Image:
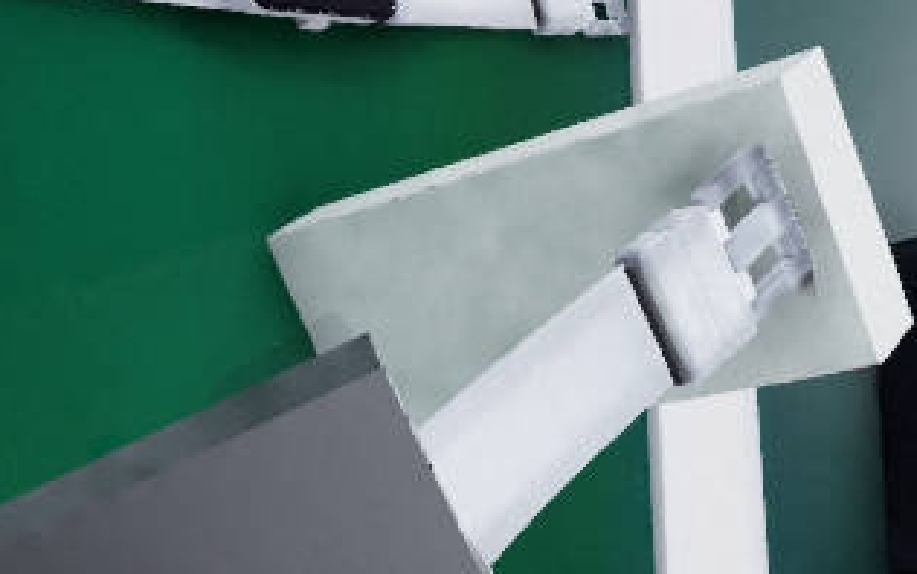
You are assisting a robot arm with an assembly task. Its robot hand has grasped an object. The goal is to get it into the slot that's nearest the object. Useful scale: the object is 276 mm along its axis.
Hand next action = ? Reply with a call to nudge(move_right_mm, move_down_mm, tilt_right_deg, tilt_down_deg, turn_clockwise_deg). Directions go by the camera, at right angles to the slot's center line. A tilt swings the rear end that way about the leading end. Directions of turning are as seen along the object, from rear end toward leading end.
nudge(-1.3, 5.9, 9, -9, 0)

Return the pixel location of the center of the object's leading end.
(787, 202)

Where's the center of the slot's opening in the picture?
(786, 227)

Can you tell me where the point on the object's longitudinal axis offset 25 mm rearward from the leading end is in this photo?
(694, 282)

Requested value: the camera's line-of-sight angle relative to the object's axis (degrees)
41°

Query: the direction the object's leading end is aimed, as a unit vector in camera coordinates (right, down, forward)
[0.61, -0.52, 0.60]

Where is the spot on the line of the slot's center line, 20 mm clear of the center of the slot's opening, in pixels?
(735, 276)

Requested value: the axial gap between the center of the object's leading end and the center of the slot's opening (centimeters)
0.46 cm

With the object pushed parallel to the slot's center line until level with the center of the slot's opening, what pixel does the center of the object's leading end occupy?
(798, 192)

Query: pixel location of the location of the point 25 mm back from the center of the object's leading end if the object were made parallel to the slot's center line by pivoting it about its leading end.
(720, 264)
